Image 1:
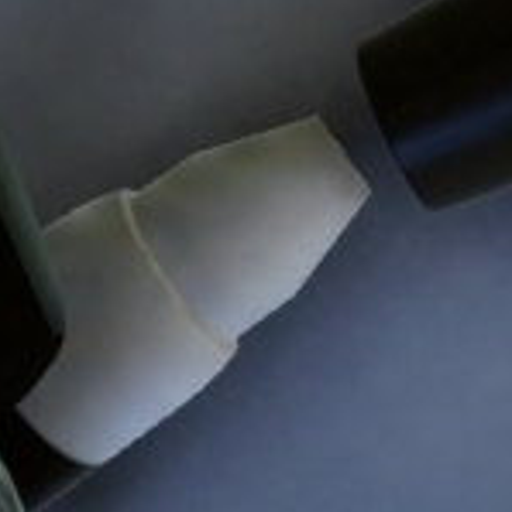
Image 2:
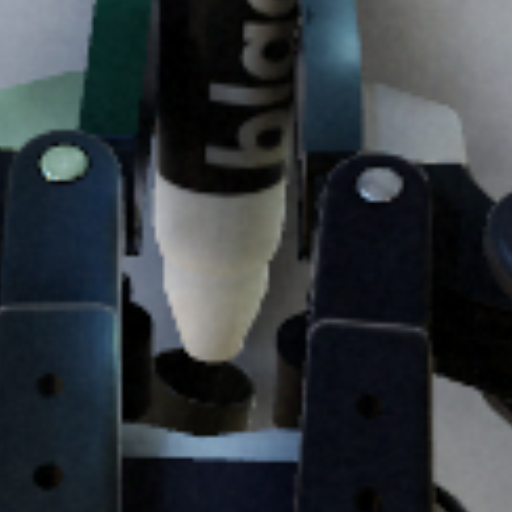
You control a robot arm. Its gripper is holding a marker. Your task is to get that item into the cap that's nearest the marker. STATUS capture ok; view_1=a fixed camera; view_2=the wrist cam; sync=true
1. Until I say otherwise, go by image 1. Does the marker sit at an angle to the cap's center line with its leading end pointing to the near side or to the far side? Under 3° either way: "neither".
far side

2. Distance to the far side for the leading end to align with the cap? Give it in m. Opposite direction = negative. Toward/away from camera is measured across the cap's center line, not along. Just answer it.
0.000

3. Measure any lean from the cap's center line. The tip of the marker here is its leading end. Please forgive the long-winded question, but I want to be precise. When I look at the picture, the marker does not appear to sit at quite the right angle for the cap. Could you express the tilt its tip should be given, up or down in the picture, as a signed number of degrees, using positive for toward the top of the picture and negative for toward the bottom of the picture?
-11°

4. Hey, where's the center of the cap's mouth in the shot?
(396, 127)

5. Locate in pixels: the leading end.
(344, 153)

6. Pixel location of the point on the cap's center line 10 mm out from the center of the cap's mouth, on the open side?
(290, 176)

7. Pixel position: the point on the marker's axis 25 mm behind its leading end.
(85, 336)

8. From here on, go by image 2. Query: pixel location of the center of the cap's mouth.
(203, 377)

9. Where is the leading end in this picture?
(212, 346)

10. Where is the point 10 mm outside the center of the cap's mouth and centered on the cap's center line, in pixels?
(223, 315)

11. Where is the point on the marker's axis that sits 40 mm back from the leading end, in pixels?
(224, 88)

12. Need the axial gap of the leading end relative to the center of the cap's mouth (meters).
0.005 m

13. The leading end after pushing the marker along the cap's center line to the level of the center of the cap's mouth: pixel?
(202, 376)

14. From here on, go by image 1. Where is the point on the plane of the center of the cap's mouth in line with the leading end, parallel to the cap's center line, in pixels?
(397, 129)
